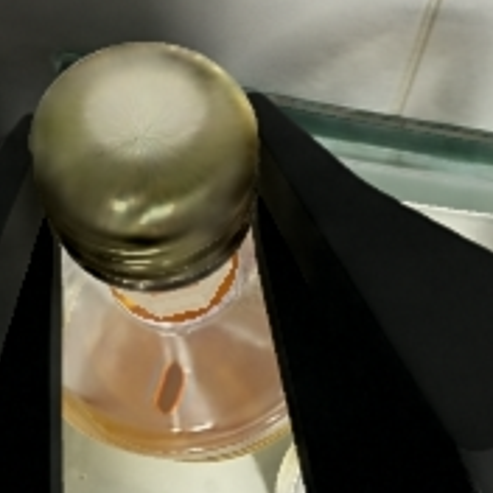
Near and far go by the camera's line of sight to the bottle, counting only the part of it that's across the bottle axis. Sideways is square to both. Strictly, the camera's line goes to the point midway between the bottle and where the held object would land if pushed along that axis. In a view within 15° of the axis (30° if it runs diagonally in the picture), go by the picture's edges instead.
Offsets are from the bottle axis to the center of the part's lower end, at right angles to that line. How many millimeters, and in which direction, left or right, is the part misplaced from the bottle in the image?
1 mm, right
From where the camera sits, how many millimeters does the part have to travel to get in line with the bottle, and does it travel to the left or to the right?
1 mm, to the left
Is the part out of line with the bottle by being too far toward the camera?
Yes
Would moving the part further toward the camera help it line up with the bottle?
No
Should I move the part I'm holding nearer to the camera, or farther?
I should move it farther.
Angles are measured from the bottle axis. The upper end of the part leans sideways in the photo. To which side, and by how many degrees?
Right, 6°
